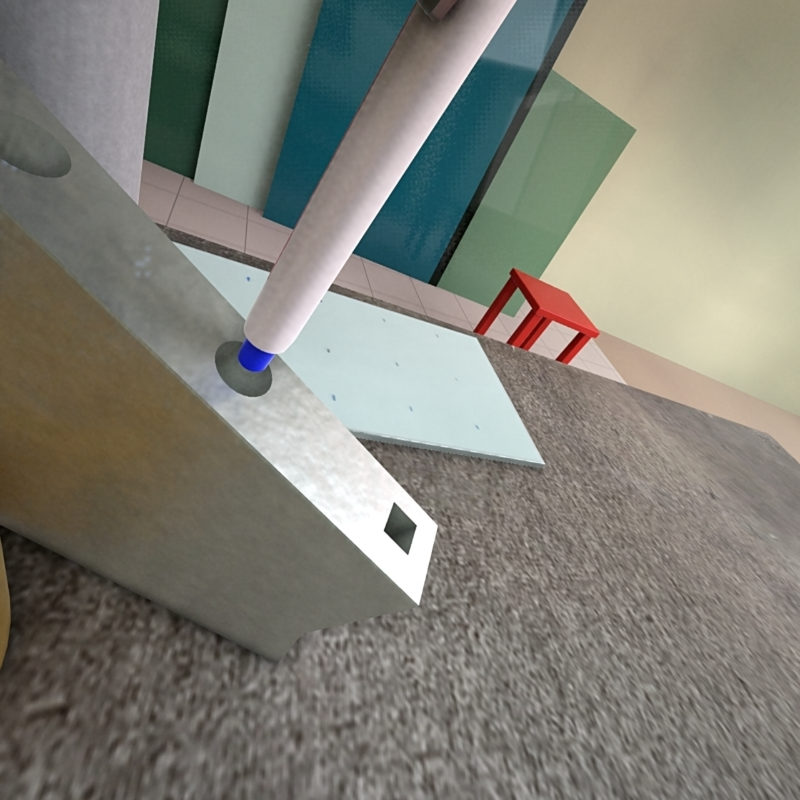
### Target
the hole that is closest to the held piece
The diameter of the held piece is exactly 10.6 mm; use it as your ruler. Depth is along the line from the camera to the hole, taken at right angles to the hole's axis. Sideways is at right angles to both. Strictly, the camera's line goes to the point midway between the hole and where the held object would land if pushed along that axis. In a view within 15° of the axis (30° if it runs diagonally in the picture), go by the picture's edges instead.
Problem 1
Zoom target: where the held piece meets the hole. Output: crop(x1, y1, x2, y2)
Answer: crop(180, 210, 440, 470)
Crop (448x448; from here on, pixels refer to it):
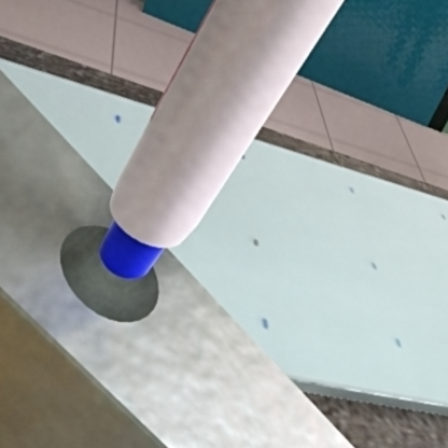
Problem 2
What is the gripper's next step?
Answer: Swing the held piece's back end 14° down in the image, pivoting on its leading end. Move the held piece 1.6 mm closer to the camera. Then guide it straight in.
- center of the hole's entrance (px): (112, 273)
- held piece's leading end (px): (122, 262)
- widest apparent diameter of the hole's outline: 114 px
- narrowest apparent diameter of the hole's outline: 79 px
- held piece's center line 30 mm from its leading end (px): (229, 82)
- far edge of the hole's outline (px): (140, 248)
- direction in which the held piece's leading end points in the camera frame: [-0.57, 0.60, 0.56]
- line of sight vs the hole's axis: 45°
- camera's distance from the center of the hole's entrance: 10.4 cm
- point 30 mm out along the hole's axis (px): (265, 145)
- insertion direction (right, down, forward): [-0.74, 0.42, 0.52]
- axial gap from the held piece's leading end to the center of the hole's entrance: 1.1 mm
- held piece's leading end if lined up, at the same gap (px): (116, 269)
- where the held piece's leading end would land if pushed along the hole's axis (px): (117, 266)
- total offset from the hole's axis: 1.6 mm
